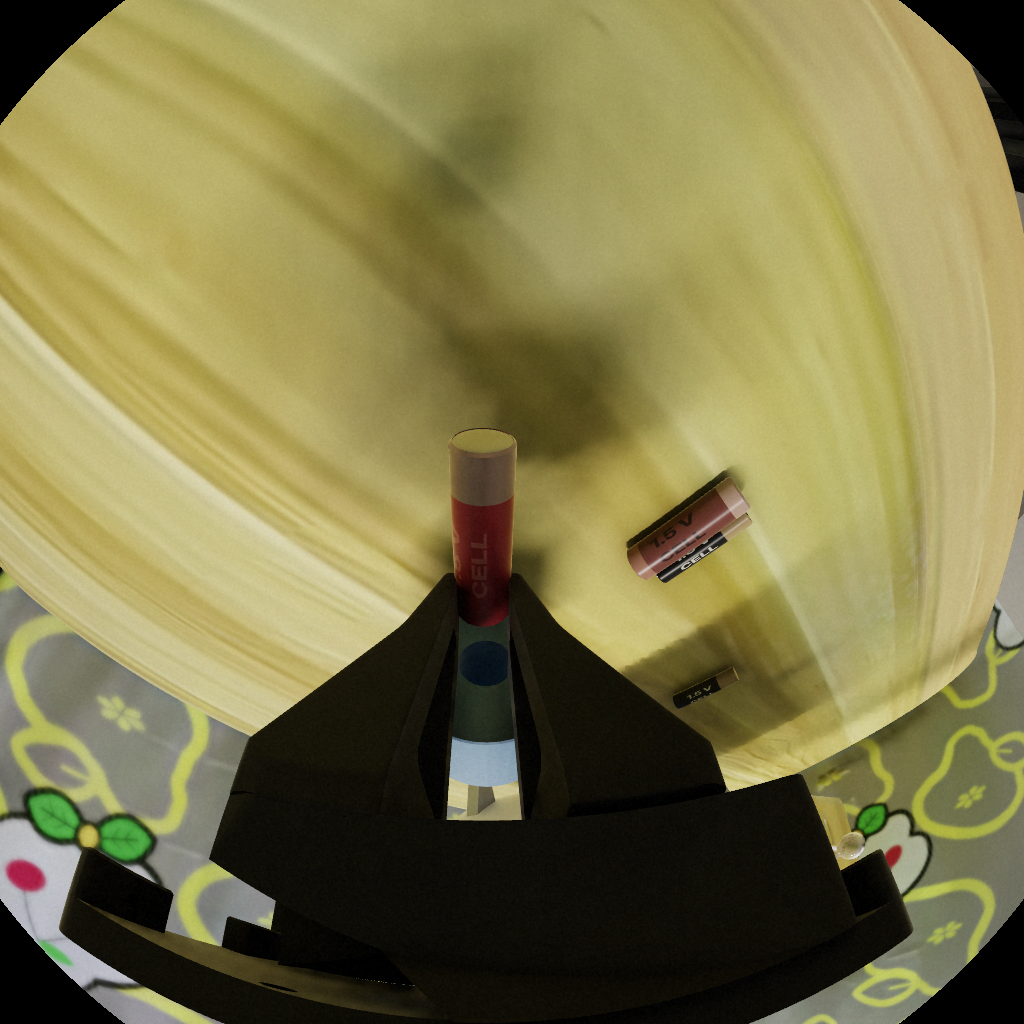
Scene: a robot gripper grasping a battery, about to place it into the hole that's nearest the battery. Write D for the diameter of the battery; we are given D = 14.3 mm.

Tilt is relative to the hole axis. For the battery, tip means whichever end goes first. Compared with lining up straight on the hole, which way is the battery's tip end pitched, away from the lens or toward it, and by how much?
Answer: Toward the lens, 5.8°
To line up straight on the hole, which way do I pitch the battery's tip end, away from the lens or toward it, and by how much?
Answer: Away from the lens, 5.8°
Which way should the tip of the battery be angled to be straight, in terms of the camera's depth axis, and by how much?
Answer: Away from the camera, 5.8°
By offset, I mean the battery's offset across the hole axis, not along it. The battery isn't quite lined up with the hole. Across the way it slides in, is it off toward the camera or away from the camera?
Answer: away
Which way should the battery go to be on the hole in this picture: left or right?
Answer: right
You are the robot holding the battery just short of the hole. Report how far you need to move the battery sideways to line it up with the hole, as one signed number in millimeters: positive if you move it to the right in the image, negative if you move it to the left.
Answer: +0.7 mm
